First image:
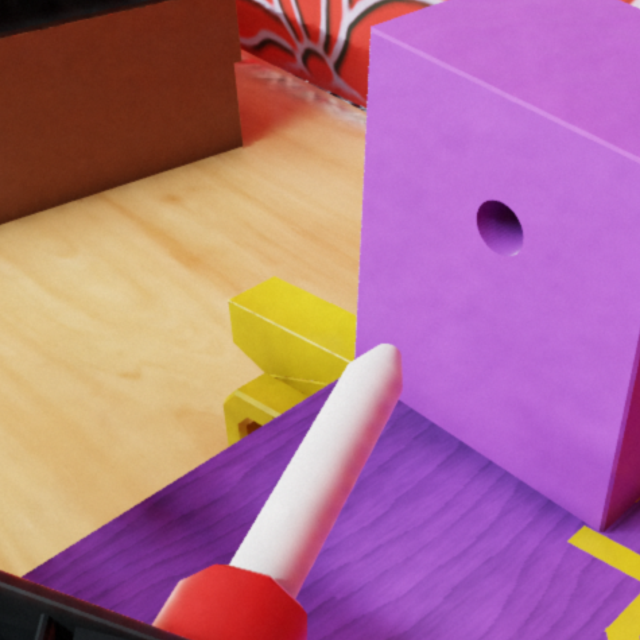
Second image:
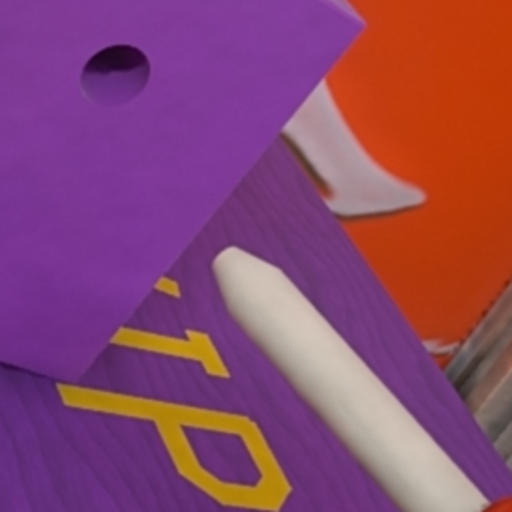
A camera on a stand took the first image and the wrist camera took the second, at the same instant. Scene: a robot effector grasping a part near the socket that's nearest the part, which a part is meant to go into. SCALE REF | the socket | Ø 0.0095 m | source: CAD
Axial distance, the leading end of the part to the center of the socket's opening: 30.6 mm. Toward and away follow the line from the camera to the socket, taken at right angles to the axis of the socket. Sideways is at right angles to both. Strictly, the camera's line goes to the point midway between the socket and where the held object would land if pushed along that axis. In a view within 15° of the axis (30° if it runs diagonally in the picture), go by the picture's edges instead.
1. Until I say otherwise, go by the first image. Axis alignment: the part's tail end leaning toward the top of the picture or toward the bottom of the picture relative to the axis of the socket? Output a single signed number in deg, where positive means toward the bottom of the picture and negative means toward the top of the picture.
19
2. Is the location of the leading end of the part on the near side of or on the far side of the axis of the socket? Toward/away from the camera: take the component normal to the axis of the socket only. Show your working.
The first image: leading end at (389,353), socket at (499,228)
The second image: leading end at (223,256), socket at (115,76)
Let g be the gap along the axis, d the offset away from the first image's camera, and s the offset downward in the first image
s ≈ 7.2 mm
In the first image it looks 21.4 mm out along the axis: 0.74 g + 0.67 d - 0.02 s = 21.4
In the second image it looks 0.2 mm across the axis (right is positive): -0.98 d - 0.22 s = 0.2
Solving: g = 30.8 mm, d = -1.8 mm
So: near side
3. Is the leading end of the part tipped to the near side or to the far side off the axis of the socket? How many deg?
far side, 16 degrees
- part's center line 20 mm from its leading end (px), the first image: (333,454)
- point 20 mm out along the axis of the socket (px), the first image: (409,280)
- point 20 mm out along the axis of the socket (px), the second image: (167,165)
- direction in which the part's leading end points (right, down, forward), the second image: [-0.63, -0.70, 0.34]
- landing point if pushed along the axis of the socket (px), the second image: (139,114)
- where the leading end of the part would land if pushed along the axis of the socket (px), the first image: (530,264)
